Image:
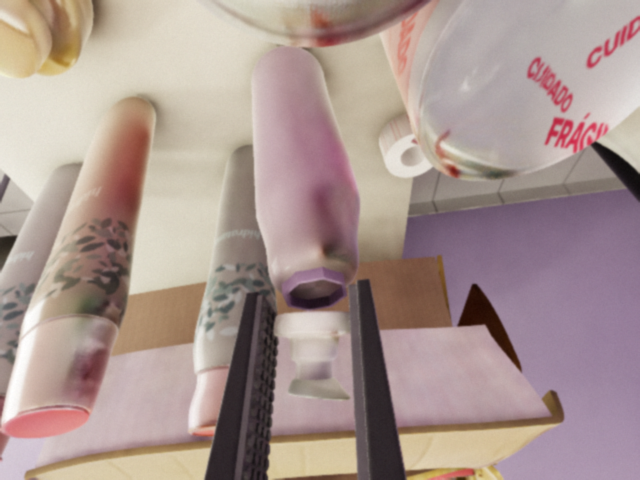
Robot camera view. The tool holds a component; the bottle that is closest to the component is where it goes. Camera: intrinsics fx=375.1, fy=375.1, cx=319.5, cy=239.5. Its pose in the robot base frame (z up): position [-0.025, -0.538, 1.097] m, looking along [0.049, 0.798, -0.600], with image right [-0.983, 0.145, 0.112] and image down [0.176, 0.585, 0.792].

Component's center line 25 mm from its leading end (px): (317, 383)

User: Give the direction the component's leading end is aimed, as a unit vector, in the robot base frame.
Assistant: [-0.13, -0.33, -0.94]
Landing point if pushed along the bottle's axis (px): (314, 295)
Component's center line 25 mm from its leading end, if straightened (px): (324, 380)
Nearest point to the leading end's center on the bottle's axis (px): (318, 314)

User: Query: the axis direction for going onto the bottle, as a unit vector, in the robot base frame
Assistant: [0.00, 0.00, -1.00]
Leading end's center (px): (316, 314)
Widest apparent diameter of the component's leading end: 81 px
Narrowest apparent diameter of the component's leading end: 8 px

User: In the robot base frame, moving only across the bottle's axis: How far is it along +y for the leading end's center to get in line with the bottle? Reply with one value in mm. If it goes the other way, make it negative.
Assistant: 0
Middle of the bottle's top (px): (315, 295)
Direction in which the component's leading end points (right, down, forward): [-0.03, -0.96, 0.29]

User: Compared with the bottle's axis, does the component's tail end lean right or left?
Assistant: Left

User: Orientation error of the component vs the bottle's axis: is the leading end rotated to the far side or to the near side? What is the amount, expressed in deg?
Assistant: Near side, 20 degrees
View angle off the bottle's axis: 61 degrees
